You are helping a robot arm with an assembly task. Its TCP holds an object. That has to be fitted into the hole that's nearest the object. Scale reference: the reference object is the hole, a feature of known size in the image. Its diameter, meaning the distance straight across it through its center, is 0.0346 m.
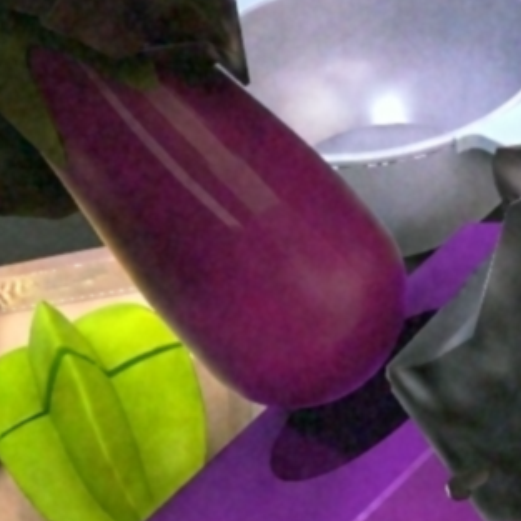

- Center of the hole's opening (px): (366, 390)
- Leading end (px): (363, 370)
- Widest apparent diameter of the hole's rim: 249 px
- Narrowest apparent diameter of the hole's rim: 87 px
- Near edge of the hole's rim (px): (397, 428)
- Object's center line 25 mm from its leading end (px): (246, 243)
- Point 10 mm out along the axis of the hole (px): (322, 337)
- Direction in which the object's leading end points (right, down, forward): [0.64, 0.70, 0.31]
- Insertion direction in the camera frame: [0.62, 0.75, 0.23]
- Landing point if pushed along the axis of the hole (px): (372, 381)
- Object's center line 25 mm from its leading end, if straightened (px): (250, 234)
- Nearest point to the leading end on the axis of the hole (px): (357, 379)
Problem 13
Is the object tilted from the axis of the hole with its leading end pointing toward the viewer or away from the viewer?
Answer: Away
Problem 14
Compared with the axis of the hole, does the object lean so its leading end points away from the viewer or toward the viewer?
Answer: Away
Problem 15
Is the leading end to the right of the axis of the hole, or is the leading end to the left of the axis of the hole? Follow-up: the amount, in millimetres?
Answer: Right, 1.4 mm
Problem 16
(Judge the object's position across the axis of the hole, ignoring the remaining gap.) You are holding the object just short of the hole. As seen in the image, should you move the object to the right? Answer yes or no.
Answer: No
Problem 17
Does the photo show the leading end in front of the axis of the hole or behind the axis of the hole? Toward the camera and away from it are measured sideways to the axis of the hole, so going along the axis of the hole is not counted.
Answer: Behind
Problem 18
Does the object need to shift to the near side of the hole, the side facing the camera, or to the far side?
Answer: near
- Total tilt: 5°
